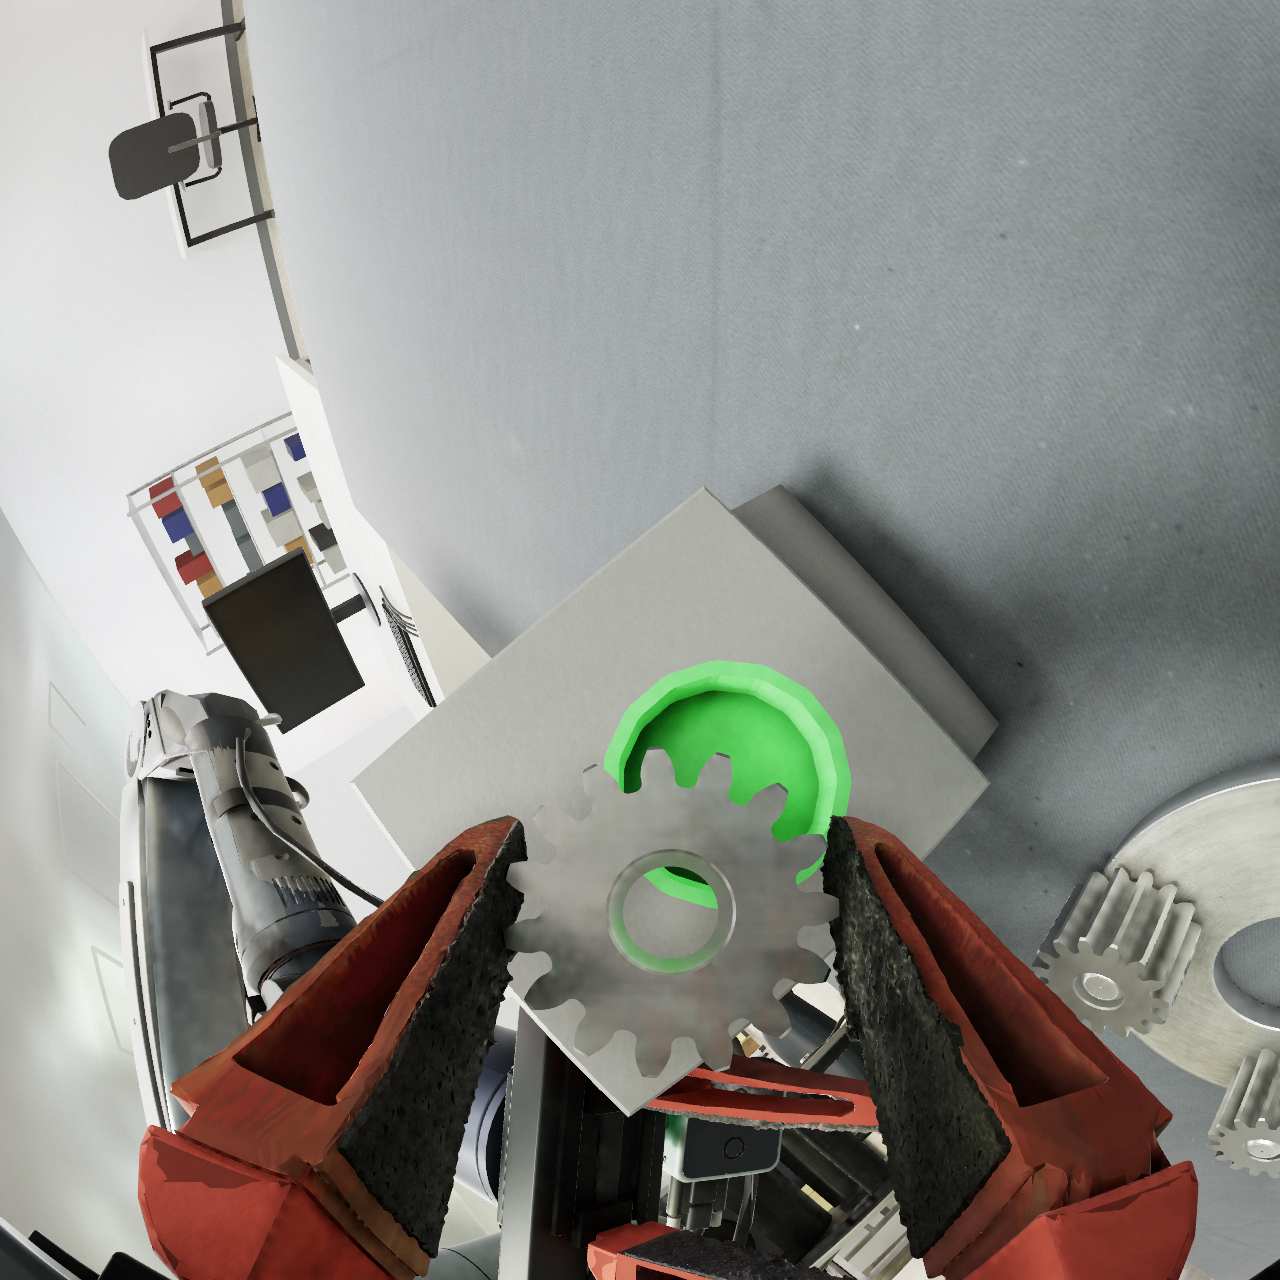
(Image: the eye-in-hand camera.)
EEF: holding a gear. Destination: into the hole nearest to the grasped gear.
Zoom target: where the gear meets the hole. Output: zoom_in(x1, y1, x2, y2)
zoom_in(230, 490, 980, 1240)
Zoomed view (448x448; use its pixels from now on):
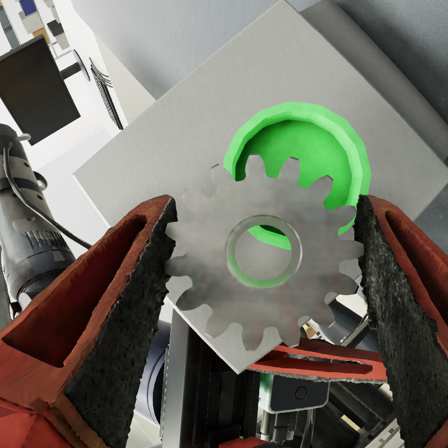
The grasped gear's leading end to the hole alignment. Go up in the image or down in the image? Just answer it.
Up
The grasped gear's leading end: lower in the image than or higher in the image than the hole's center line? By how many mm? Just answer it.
Lower, 22.2 mm
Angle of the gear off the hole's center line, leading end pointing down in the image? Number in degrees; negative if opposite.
8
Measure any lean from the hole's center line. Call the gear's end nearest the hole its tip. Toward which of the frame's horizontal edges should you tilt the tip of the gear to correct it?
Toward the top edge
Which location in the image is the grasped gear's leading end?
(263, 252)
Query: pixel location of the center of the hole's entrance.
(297, 175)
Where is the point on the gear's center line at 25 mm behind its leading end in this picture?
(263, 252)
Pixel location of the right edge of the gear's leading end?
(341, 249)
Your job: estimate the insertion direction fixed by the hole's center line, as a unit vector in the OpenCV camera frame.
[0.04, 0.28, 0.96]
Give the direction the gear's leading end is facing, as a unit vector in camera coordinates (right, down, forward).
[0.05, 0.41, 0.91]
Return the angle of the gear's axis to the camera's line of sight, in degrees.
0 degrees
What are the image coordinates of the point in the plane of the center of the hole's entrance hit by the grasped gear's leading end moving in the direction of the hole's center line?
(262, 243)
